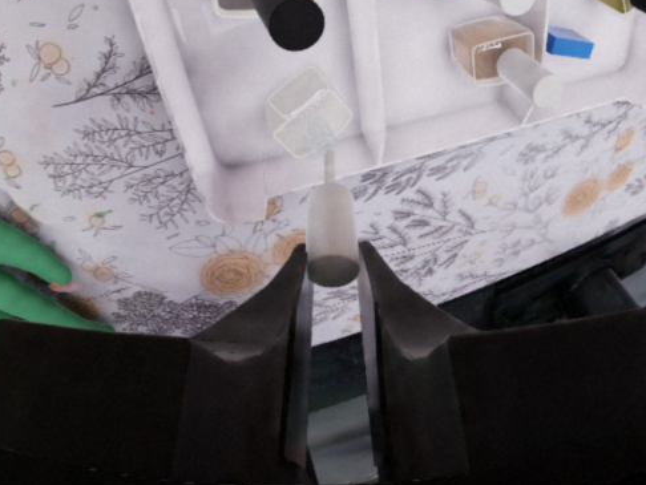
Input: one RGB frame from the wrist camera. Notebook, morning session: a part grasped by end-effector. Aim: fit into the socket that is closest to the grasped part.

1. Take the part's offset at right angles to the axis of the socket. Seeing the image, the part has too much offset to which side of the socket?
The right

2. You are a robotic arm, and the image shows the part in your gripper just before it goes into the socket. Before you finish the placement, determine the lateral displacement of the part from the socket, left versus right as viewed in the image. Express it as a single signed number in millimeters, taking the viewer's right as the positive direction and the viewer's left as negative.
+1.4 mm

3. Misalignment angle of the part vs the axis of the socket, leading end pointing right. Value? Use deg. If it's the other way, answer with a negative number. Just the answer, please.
13

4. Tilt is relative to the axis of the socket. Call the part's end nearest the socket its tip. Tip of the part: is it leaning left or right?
Right.

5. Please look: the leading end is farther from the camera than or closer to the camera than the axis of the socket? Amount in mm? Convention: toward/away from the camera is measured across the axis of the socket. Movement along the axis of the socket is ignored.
farther, 0.7 mm

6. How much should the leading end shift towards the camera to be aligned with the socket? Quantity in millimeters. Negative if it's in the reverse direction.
0.7
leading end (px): (329, 151)
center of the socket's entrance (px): (323, 148)
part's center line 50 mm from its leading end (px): (331, 253)
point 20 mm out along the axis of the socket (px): (338, 181)
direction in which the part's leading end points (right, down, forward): [-0.01, -0.63, 0.77]
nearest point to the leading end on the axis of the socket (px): (324, 151)
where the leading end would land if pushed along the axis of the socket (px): (327, 148)
